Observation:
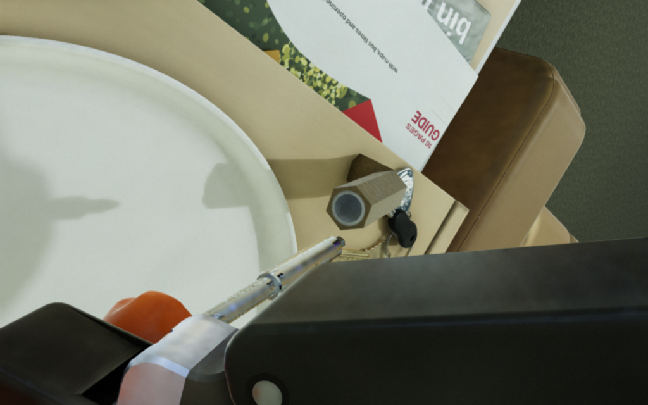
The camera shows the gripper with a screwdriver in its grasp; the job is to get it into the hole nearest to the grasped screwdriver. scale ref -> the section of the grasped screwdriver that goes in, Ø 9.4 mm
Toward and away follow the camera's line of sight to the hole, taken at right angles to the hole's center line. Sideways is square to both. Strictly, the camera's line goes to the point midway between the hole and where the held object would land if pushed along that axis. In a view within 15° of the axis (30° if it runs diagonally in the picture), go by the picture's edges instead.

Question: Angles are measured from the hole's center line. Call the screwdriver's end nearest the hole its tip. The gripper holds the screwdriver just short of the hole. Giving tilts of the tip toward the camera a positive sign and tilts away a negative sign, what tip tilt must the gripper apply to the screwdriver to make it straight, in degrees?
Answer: -3°
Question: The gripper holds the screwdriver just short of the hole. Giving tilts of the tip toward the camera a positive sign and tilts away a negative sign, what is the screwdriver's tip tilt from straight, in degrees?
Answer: +3°
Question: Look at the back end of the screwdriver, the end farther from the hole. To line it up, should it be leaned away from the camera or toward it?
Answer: Toward it
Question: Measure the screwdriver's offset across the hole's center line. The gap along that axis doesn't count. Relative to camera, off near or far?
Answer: Near
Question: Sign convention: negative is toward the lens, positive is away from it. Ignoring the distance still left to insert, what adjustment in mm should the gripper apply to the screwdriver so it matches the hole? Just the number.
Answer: 3.3
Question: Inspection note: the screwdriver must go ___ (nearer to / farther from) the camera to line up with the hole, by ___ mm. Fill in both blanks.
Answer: Farther from, 3.3 mm
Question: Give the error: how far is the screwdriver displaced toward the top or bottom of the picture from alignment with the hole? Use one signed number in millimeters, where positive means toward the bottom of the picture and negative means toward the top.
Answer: +10.7 mm
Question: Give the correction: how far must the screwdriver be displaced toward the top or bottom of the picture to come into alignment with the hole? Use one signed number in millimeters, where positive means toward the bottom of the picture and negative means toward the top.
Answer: -10.7 mm
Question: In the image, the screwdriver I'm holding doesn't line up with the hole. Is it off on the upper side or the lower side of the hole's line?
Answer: lower
